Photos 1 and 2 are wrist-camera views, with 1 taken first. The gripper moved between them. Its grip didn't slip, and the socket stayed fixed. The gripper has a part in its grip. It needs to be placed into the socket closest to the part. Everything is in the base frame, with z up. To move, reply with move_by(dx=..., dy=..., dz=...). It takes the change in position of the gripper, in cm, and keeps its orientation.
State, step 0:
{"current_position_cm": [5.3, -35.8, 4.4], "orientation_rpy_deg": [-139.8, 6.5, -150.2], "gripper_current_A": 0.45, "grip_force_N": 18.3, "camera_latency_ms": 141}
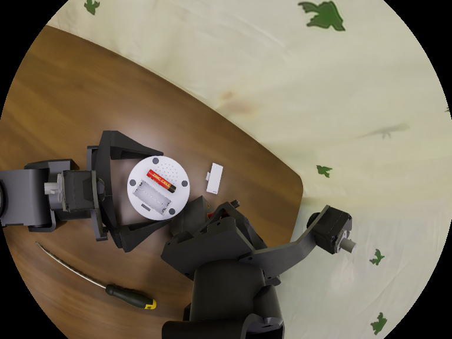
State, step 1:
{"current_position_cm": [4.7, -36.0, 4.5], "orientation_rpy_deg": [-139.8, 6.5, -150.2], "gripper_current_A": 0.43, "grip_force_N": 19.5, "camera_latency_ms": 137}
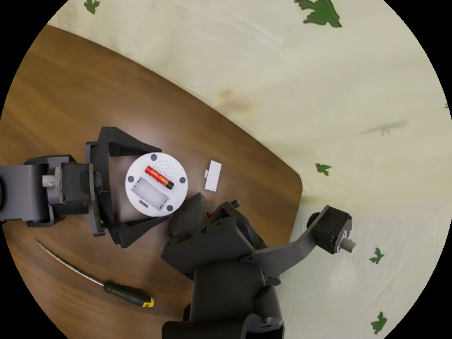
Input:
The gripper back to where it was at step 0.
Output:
move_by(dx=0.6, dy=0.2, dz=-0.1)

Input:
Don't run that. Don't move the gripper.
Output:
move_by(dx=0.0, dy=0.0, dz=0.0)
